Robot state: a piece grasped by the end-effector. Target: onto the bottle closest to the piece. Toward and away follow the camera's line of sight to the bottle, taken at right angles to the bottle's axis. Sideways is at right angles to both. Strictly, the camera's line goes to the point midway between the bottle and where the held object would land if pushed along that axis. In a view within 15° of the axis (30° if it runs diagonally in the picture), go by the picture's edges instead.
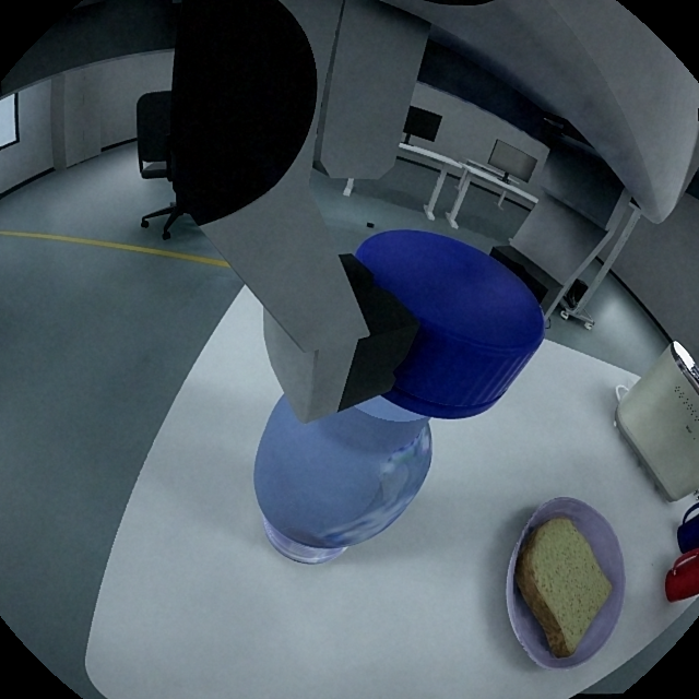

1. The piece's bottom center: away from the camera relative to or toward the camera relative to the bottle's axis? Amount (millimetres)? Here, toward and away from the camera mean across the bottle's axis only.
toward, 3.5 mm

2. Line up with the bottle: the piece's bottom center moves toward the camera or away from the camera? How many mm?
away, 3.5 mm
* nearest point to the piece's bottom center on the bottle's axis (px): [409, 322]
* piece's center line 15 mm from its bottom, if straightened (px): [456, 286]
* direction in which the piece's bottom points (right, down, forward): [-0.17, 0.68, 0.71]
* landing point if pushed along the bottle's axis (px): [402, 386]

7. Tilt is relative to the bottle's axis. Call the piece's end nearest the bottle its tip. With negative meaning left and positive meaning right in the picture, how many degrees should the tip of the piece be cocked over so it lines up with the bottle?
-2°

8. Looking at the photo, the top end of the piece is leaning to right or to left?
left

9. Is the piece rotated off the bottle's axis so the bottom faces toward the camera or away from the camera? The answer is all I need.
away

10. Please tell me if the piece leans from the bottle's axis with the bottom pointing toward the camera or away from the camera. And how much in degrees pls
away, 3°
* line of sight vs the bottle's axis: 46°
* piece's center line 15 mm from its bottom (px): [453, 287]
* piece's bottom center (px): [427, 341]
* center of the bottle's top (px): [387, 367]
